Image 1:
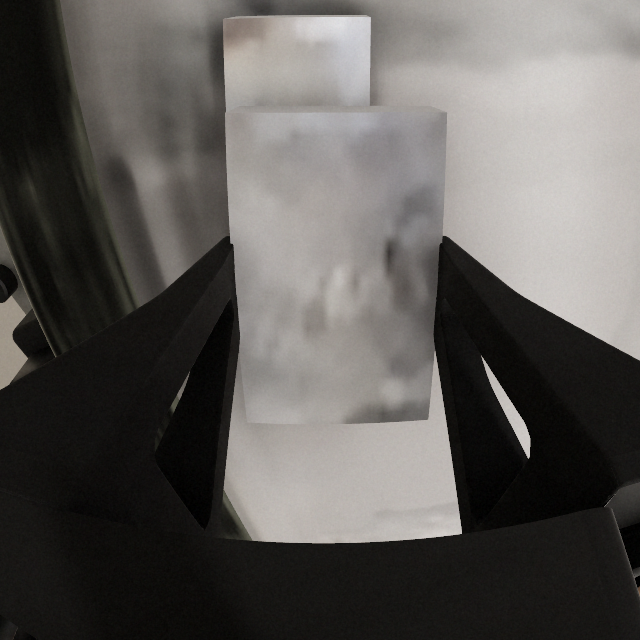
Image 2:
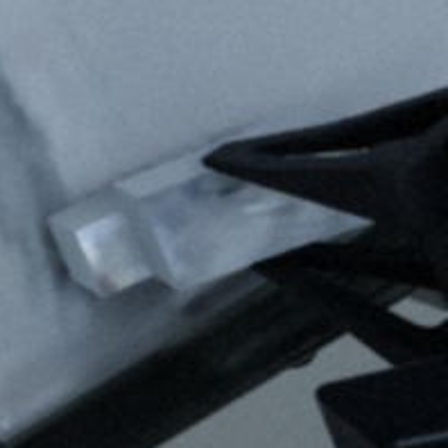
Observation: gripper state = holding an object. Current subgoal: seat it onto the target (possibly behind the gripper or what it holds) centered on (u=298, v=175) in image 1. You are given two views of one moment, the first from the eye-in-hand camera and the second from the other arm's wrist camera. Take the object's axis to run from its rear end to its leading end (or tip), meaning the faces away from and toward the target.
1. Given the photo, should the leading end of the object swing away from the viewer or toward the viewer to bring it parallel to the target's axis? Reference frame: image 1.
Toward

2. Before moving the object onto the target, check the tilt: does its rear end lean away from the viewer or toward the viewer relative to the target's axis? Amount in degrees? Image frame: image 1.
Toward, 7°

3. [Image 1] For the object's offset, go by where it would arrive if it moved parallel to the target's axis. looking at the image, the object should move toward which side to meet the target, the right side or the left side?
the left side

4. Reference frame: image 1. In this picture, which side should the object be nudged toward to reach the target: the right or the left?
It should be nudged toward the left.

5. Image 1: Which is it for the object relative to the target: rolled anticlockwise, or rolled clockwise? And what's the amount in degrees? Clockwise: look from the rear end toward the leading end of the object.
0°

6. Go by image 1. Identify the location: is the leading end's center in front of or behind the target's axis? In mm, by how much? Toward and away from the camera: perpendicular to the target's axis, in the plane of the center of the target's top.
Behind, 19.1 mm

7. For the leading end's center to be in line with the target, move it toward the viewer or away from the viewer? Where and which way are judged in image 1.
Toward

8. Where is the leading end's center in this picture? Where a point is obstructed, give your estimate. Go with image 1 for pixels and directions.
[335, 260]

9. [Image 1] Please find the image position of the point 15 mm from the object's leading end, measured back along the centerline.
[336, 285]

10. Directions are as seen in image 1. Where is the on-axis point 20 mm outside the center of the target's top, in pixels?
[292, 207]

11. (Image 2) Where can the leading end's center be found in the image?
[224, 193]

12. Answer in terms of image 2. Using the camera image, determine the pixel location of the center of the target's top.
[172, 226]

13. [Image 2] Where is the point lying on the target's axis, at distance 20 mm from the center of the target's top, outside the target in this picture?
[215, 241]

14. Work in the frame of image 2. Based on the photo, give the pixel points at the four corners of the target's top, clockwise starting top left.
[74, 231], [243, 150], [271, 220], [103, 298]

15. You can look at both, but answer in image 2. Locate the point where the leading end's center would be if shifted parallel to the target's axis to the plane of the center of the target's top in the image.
[207, 188]

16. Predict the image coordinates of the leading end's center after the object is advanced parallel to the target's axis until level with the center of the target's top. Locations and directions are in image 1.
[335, 246]

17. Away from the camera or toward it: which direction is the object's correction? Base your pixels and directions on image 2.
Toward the camera.

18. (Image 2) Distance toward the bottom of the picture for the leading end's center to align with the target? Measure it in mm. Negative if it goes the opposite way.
20.6

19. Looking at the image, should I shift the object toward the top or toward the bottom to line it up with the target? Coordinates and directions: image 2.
Shift it toward the bottom of the image.

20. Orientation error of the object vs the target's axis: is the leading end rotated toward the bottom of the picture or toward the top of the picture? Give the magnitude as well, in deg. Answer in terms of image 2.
Up, 5°

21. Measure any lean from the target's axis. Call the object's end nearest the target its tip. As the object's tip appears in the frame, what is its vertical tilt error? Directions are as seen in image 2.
Tip tilted up
